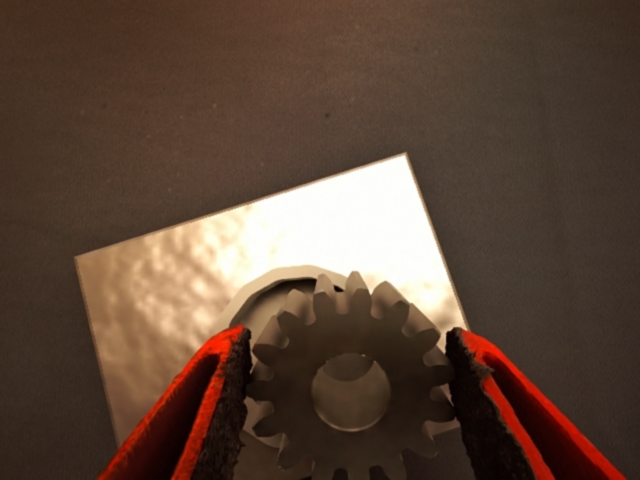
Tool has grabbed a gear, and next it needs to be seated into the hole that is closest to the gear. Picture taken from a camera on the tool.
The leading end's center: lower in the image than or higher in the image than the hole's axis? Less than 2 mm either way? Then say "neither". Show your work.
Leading end at (345, 351), hole at (300, 355)
Gap along the axis ≈ 20.5 mm
Pushed straight in, it lands at (344, 342)
Its miss has a component of 12.7 px up in the image
Scale that way ≈ 3.34 px/mm
Offset = 12.7 / 3.34 = 3.8 mm
Answer: higher
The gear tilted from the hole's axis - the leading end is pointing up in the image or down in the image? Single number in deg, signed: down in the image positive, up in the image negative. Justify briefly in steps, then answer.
Leading end at (345, 351)
20 mm back along its center line: (349, 382)
If it were straight, that would be at (348, 365)
The difference has a component of 17.3 px down in the image
At about 4.91 px/mm, that's 17.3 / 4.91 = 3.5 mm
Its rear end leans asin(3.5 / 20) = 10° that way, so its leading end points up in the image
Answer: -10
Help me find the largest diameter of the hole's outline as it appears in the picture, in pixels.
160 px
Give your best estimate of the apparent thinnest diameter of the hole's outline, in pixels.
155 px
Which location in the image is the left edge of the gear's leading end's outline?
(263, 351)
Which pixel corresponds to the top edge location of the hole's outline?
(301, 276)
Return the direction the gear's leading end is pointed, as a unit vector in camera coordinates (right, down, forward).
[0.02, -0.05, 1.00]
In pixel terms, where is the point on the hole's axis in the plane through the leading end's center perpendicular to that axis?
(294, 366)
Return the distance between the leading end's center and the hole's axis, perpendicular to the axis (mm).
13.9 mm
